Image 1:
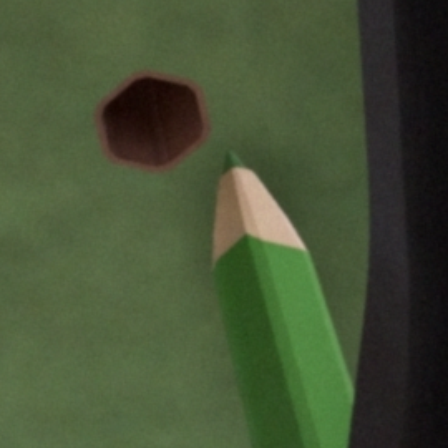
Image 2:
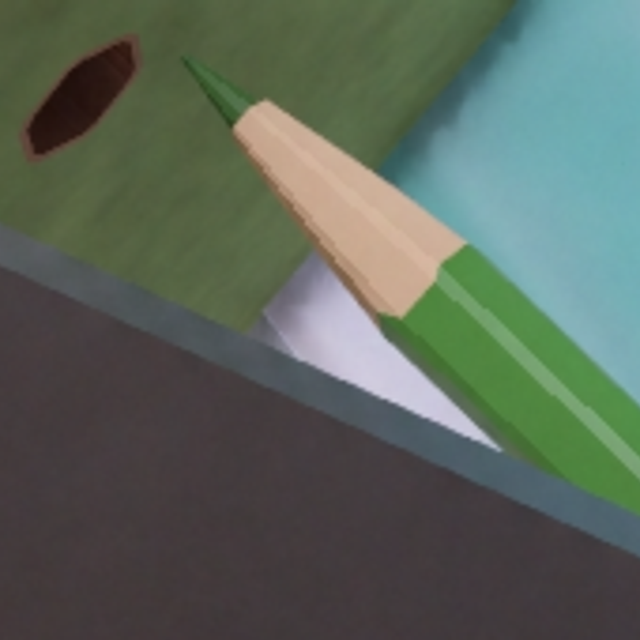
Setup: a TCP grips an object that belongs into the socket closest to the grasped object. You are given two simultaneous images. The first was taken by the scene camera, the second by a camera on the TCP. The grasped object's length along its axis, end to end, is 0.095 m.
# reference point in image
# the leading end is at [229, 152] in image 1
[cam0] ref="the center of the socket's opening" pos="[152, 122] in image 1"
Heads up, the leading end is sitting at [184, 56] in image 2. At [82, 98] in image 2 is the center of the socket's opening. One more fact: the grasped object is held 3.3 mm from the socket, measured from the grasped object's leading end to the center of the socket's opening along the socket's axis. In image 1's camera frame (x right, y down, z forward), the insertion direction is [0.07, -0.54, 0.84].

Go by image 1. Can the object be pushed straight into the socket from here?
No. Shift the object 5.8 mm left and 2.8 mm closer to the camera. Then push it straight in.
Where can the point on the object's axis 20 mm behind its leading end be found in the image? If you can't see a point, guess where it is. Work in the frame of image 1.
[264, 280]
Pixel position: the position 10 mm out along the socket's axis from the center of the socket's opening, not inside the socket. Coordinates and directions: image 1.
[163, 181]
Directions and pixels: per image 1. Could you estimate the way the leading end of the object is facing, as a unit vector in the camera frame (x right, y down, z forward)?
[0.08, -0.53, 0.85]
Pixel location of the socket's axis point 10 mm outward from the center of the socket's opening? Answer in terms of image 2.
[207, 214]
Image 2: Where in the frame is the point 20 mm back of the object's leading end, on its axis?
[430, 292]
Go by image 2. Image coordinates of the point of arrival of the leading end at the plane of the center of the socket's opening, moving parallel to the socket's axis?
[143, 17]
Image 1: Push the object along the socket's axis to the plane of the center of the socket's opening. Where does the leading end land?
[224, 133]
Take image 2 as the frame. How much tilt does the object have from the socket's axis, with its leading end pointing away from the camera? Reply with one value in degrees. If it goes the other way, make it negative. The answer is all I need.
1.0
